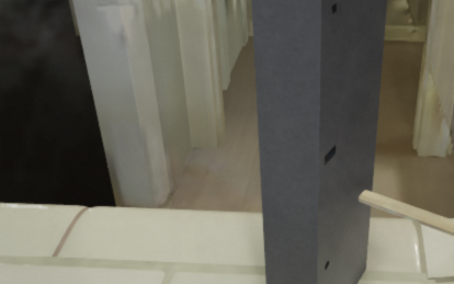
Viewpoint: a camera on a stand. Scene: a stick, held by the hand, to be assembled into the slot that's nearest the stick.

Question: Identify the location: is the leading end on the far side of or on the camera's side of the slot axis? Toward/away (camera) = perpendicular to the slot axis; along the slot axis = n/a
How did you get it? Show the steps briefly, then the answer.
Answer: Leading end at [361, 195], slot at [330, 155]
Gap along the axis ≈ 10.9 mm
Pushed straight in, it lands at [327, 182]
Its miss has a component of 6.4 px away from the camera
Scale that way ≈ 1.27 px/mm
Offset = 6.4 / 1.27 = 5.0 mm
Final answer: Far side
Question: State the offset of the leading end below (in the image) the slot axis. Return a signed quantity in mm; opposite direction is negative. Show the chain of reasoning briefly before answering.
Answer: Leading end at [361, 195], slot at [330, 155]
Gap along the axis ≈ 10.9 mm
Pushed straight in, it lands at [327, 182]
Its miss has a component of 26.6 px down in the image
Scale that way ≈ 3.52 px/mm
Offset = 26.6 / 3.52 = 7.6 mm
Final answer: 7.6
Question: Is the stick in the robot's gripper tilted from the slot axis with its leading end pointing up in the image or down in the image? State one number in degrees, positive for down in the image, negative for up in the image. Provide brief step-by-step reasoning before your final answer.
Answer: Leading end at [361, 195]
20 mm back along its center line: [429, 221]
If it were straight, that would be at [429, 220]
The difference has a component of 1.2 px down in the image
At about 3.83 px/mm, that's 1.2 / 3.83 = 0.3 mm
Its back end leans asin(0.3 / 20) = 1° that way, so its leading end points up in the image
Final answer: -1
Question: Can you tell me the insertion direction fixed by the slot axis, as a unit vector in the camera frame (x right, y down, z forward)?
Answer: [-0.88, -0.24, 0.41]
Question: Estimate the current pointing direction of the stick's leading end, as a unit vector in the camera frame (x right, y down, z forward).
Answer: [-0.87, -0.25, 0.41]
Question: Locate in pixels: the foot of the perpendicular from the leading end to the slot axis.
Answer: [364, 167]
